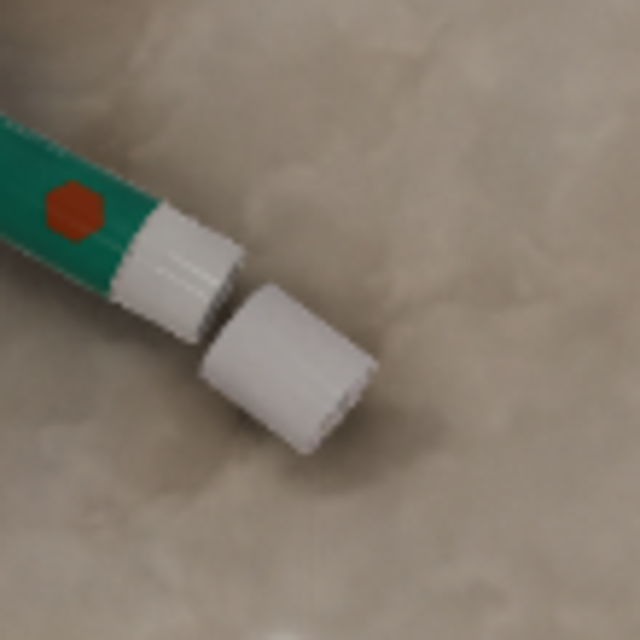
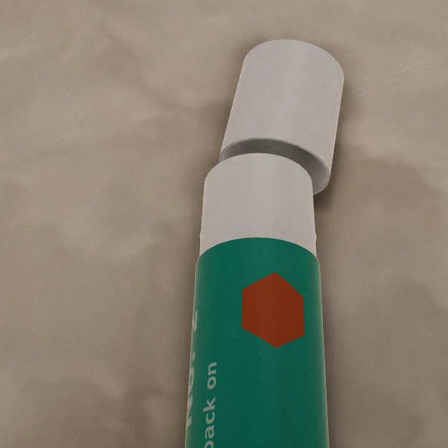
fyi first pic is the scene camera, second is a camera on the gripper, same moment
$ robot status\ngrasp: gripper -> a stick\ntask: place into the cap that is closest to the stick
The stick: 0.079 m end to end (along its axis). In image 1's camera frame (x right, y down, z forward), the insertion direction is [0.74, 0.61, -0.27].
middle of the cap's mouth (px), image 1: (237, 330)
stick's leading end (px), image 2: (258, 184)
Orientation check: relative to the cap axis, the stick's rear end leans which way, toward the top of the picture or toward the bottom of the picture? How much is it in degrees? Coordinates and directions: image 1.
7.9 deg down
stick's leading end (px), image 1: (220, 297)
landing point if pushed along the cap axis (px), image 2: (263, 159)
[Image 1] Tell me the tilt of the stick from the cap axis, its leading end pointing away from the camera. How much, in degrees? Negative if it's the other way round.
7.9
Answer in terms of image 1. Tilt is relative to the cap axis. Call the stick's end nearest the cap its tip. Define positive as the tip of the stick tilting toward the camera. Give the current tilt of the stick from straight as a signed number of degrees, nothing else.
-7.9
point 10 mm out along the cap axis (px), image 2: (263, 220)
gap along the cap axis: 0.0052 m
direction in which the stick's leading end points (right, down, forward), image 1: [0.85, 0.50, -0.16]
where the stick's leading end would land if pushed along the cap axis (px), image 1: (244, 316)
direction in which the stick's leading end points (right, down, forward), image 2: [0.02, -0.80, 0.60]
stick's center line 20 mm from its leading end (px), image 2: (257, 293)
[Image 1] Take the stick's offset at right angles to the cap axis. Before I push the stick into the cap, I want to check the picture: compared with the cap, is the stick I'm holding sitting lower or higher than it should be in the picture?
higher
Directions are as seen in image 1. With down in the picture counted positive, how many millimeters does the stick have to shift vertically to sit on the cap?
2.7 mm
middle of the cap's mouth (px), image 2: (273, 170)
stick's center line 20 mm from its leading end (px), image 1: (117, 240)
